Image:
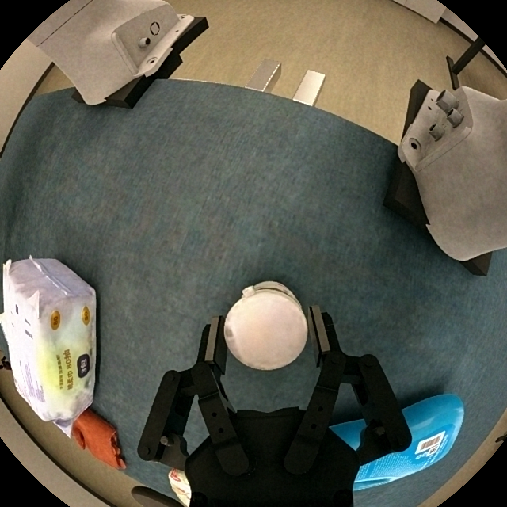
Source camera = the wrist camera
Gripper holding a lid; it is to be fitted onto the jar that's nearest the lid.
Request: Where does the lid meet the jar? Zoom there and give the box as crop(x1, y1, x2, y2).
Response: crop(220, 250, 360, 390)
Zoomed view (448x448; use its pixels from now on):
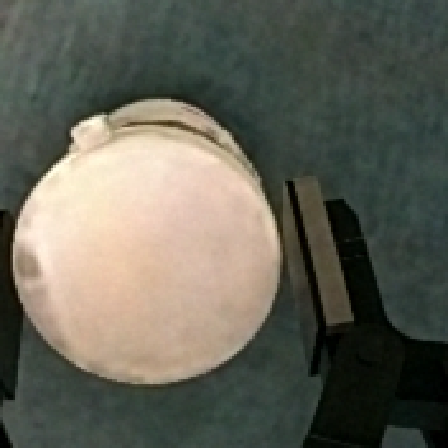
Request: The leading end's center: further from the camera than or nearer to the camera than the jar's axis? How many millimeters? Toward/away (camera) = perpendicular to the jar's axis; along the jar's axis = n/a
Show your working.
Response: Leading end at [149, 247], jar at [154, 224]
Gap along the axis ≈ 9.4 mm
Pushed straight on, it lands at [150, 234]
Its miss has a component of 10.4 px further from the camera
Scale that way ≈ 4.21 px/mm
Offset = 10.4 / 4.21 = 2.5 mm
Final answer: 2.5 mm further
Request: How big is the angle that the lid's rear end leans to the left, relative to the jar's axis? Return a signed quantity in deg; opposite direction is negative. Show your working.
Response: Leading end at [149, 247]
10 mm back along its center line: [146, 262]
If it were straight, that would be at [147, 263]
The difference has a component of 1.4 px to the left
At about 5.09 px/mm, that's 1.4 / 5.09 = 0.3 mm
Its rear end leans asin(0.3 / 10) = 2° that way, so its leading end points to the right
Final answer: 2
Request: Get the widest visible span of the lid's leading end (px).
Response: 247
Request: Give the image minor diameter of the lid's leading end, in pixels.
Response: 231
